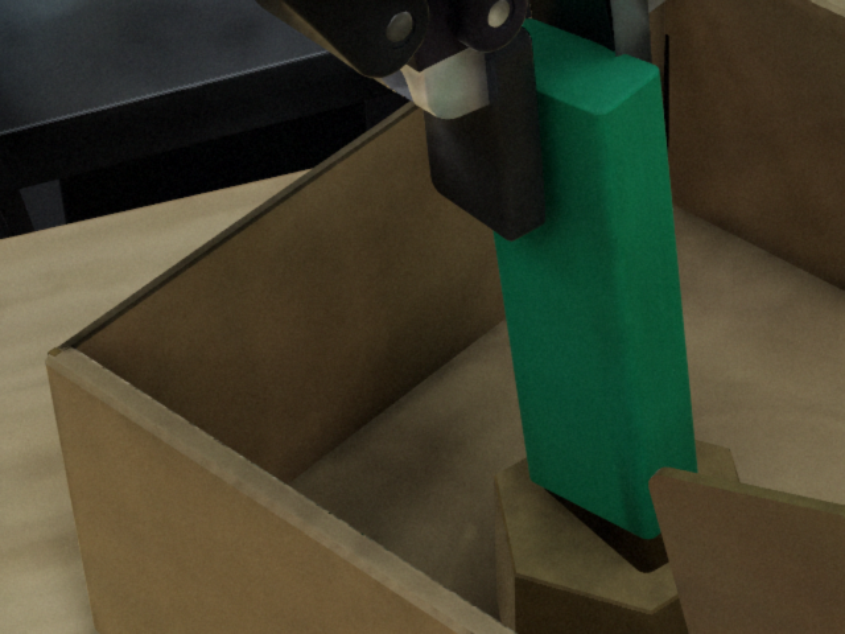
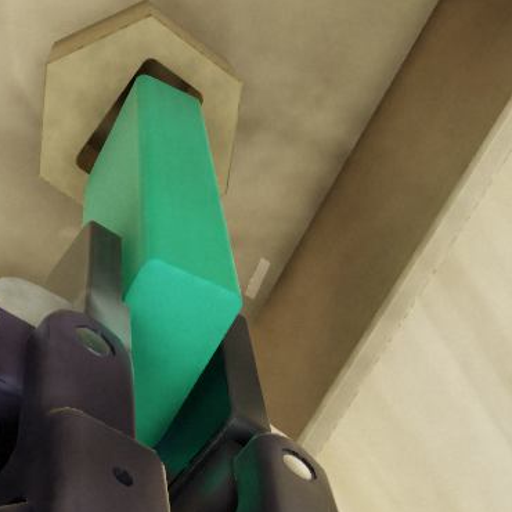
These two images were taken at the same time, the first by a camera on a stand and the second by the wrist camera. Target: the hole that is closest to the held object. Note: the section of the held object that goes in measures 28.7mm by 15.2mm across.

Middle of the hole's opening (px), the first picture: [624, 509]
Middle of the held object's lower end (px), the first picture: [614, 486]
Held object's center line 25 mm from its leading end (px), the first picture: [600, 379]
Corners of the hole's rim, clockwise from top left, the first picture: [538, 483], [605, 444], [713, 534], [644, 576]
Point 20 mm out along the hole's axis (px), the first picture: [626, 427]
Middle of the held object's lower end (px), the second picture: [142, 144]
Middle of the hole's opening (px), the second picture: [138, 130]
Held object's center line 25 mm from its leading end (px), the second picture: [144, 187]
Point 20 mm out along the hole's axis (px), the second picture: [140, 151]
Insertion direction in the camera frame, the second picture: [0.00, -0.40, 0.92]
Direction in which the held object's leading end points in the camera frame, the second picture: [0.01, -0.50, 0.87]
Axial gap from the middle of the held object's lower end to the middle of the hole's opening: 5.8 mm
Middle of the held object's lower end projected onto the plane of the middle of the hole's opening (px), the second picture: [141, 138]
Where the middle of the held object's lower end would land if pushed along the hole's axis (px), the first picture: [613, 509]

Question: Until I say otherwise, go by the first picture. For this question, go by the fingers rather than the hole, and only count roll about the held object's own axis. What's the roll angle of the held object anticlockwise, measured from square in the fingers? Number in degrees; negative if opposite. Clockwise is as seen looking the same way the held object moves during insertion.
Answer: 10

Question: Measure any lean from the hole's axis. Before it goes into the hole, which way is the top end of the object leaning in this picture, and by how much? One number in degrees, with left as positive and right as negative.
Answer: 6°

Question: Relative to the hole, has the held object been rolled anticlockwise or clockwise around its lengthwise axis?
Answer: Anticlockwise

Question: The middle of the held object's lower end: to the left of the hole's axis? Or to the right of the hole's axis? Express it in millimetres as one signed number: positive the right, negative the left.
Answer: -1.9

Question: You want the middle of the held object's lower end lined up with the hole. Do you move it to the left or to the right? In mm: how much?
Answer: Right, 1.9 mm

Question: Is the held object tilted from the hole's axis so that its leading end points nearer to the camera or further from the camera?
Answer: Nearer

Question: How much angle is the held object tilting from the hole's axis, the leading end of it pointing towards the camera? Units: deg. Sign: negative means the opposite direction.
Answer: 2

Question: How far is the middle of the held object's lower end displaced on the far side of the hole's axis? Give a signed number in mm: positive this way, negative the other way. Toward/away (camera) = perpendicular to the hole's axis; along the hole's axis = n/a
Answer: -0.3

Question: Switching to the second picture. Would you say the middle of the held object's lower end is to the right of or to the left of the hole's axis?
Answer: Right

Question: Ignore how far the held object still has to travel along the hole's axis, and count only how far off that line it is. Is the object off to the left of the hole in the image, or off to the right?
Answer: It's off to the right.

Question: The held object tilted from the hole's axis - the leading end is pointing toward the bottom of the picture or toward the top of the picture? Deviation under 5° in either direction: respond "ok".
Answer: Up

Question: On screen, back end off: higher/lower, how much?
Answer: Lower, 6°
